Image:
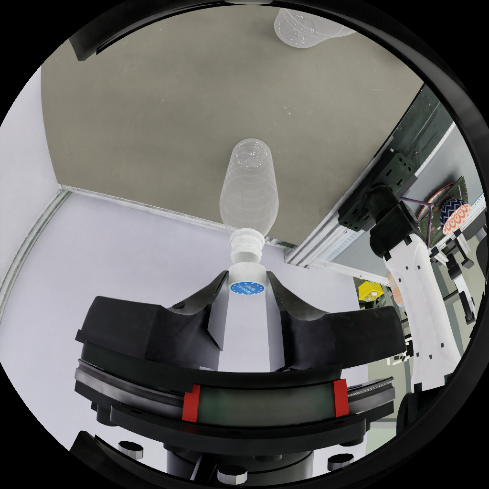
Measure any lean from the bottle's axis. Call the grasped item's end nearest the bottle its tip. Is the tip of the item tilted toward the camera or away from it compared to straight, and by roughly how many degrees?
Toward the camera, 3°
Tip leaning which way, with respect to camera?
Toward the camera.
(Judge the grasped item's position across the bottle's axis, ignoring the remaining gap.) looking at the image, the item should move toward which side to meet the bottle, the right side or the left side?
the left side
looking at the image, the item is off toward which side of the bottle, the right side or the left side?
the right side
